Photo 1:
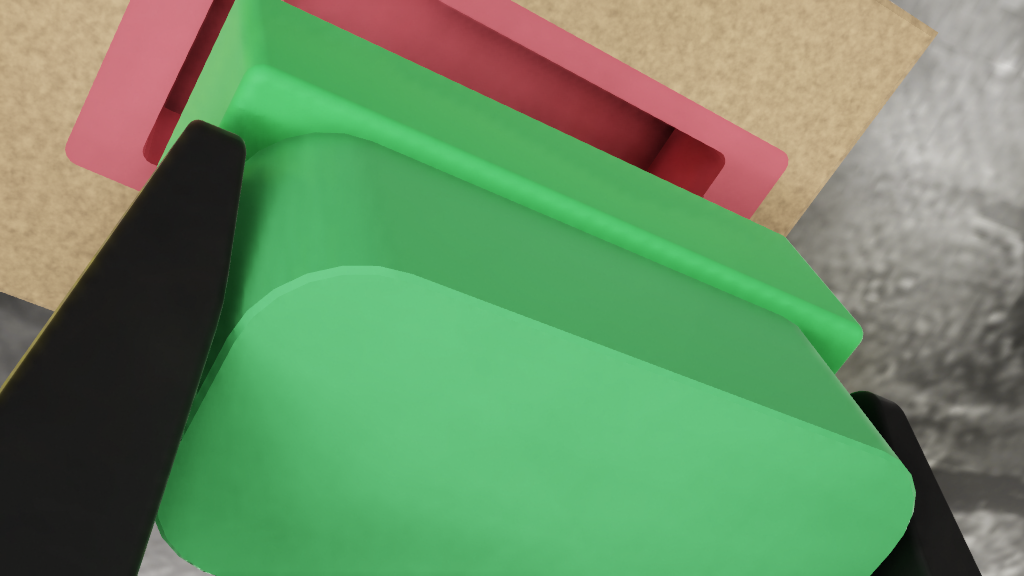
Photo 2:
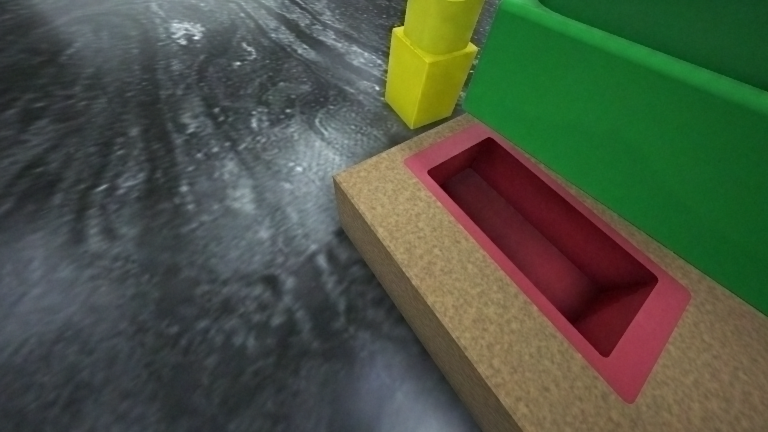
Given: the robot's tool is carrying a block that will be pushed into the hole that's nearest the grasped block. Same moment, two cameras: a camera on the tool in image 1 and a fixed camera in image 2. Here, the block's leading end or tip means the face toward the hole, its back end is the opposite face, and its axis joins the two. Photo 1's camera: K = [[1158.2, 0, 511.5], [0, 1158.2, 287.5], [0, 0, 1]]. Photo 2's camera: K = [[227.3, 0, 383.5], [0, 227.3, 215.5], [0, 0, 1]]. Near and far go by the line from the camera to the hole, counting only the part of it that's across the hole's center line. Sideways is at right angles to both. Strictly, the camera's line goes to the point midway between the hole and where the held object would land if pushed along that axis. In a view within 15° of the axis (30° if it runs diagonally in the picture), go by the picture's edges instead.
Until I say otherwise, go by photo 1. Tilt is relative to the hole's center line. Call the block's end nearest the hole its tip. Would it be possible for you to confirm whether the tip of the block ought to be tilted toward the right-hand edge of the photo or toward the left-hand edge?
It ought to be tilted toward the right-hand edge.
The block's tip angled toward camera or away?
toward
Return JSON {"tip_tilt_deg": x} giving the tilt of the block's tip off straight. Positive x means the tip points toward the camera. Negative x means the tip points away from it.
{"tip_tilt_deg": 3}
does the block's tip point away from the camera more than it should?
no
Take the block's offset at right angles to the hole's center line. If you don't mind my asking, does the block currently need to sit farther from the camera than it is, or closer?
farther
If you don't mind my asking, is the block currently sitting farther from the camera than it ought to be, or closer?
closer
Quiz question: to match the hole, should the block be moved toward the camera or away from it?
Away from it
